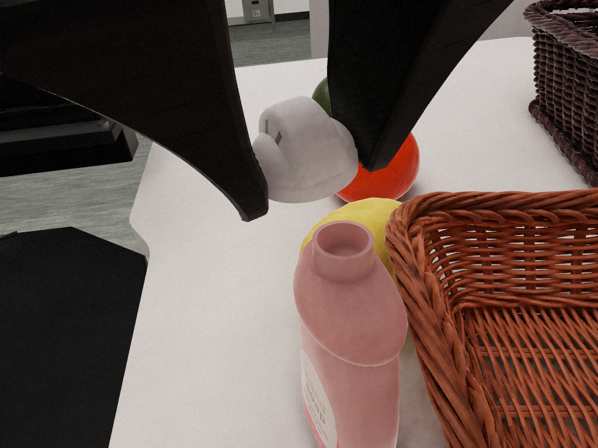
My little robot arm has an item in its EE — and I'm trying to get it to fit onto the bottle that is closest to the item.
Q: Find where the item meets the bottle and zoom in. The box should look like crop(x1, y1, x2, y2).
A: crop(170, 90, 420, 340)
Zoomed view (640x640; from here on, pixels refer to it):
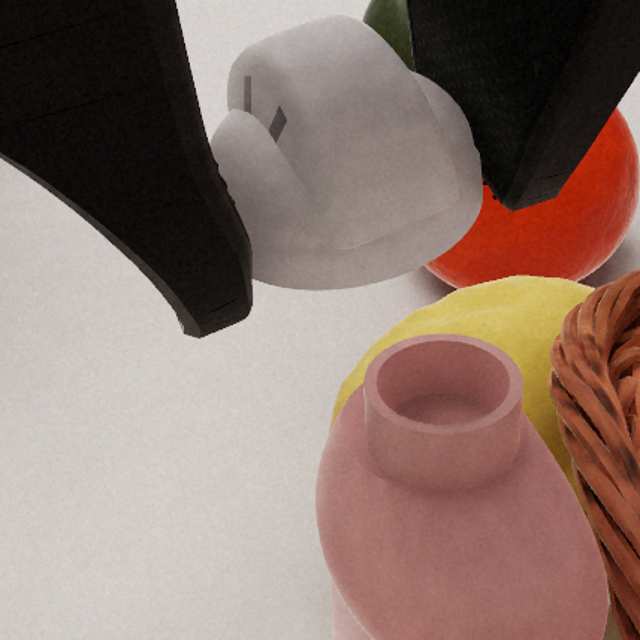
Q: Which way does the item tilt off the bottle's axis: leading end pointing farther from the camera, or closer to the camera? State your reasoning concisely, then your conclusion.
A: If it were straight, the item would be seen about 60° from end-on
It's seen about 56° from end-on
Its tail end leans 60 - 56 = 4° closer to the camera, so its leading end points farther from the camera
Final answer: Farther
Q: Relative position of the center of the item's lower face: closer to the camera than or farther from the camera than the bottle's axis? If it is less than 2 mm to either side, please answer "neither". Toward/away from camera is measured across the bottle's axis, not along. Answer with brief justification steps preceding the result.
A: Leading end at (346, 210), bottle at (442, 380)
Gap along the axis ≈ 25.3 mm
Pushed straight on, it lands at (358, 396)
Its miss has a component of 13.9 px closer to the camera
Scale that way ≈ 5.36 px/mm
Offset = 13.9 / 5.36 = 2.6 mm
Final answer: Closer
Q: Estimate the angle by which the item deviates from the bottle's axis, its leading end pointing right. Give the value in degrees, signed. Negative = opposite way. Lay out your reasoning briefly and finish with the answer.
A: Leading end at (346, 210)
10 mm back along its center line: (331, 126)
If it were straight, that would be at (340, 122)
The difference has a component of 9.5 px left
At about 10.21 px/mm, that's 9.5 / 10.21 = 0.9 mm
Its tail end leans asin(0.9 / 10) = 5° that way, so its leading end points right
Final answer: 5
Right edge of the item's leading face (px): (483, 194)
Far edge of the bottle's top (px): (438, 332)
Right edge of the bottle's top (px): (523, 378)
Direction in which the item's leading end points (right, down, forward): [0.16, 0.74, 0.65]
